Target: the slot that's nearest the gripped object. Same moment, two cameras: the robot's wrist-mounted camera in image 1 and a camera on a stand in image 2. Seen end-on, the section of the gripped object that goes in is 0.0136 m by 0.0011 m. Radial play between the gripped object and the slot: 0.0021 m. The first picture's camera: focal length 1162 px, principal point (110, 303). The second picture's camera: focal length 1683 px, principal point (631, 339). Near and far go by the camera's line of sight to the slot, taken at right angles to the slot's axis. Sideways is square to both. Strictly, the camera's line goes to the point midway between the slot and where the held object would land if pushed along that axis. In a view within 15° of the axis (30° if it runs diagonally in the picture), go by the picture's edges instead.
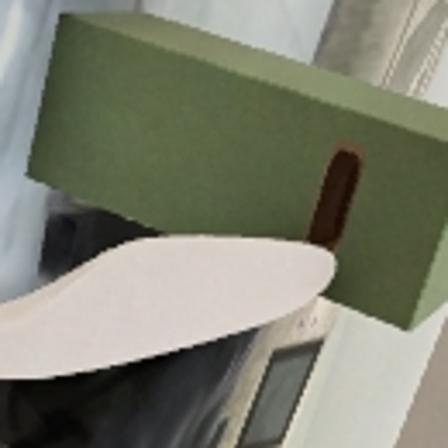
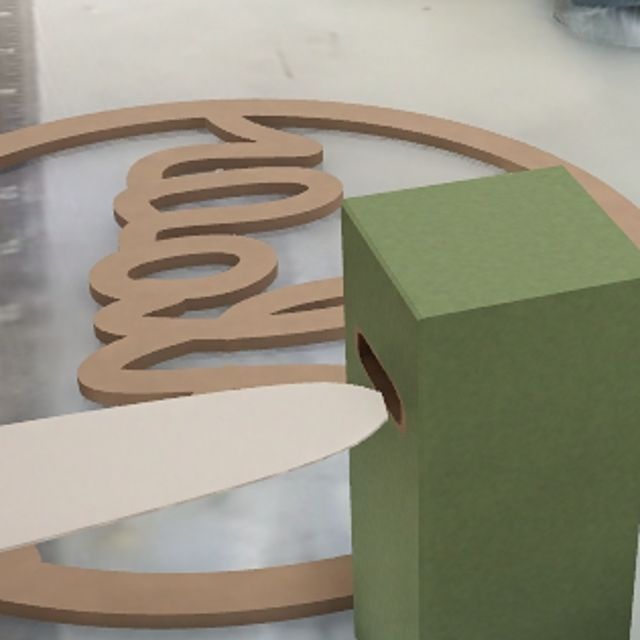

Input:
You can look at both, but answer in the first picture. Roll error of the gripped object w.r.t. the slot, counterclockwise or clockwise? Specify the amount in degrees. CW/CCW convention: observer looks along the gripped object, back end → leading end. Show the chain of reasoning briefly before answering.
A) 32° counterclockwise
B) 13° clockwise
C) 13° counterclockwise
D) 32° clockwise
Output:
Across its leading end, its midline runs from (317, 295) to (338, 262)
Matched to the slot, that would run from (320, 297) to (334, 260)
So it's rolled about 13° clockwise
Answer: B
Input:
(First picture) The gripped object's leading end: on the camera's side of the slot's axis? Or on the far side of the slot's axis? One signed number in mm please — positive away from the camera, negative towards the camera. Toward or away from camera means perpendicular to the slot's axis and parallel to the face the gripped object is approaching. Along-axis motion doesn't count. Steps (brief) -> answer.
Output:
The first picture: leading end at (327, 279), slot at (333, 204)
The second picture: leading end at (384, 405), slot at (379, 377)
Let g be the gap along the axis, d the offset away from the first picture's camera, and s the offset downward in the first picture
s ≈ 10.4 mm
In the first picture it looks 5.4 mm out along the axis: 0.36 g + 0.93 d - 0.07 s = 5.4
In the second picture it looks 0.0 mm out along the axis: 0.97 g - 0.05 d - 0.24 s = 0.0
Solving: g = 2.9 mm, d = 5.5 mm
Answer: 5.5
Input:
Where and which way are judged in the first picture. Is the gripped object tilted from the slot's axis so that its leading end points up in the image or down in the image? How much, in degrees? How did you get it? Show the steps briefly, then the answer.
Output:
Leading end at (327, 279)
50 mm back along its center line: (171, 299)
If it were straight, that would be at (191, 357)
The difference has a component of 60.5 px up in the image
At about 7.95 px/mm, that's 60.5 / 7.95 = 7.6 mm
Its back end leans asin(7.6 / 50) = 9° that way, so its leading end points down in the image
Answer: down, 9°
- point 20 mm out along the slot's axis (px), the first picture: (287, 223)
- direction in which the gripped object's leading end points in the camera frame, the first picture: [0.55, -0.07, 0.83]
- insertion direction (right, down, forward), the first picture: [0.50, -0.21, 0.84]
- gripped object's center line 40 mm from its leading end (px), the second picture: (48, 478)
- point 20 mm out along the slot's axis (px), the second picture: (225, 408)
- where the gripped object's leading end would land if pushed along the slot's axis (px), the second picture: (406, 401)
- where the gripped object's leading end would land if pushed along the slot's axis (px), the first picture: (333, 275)
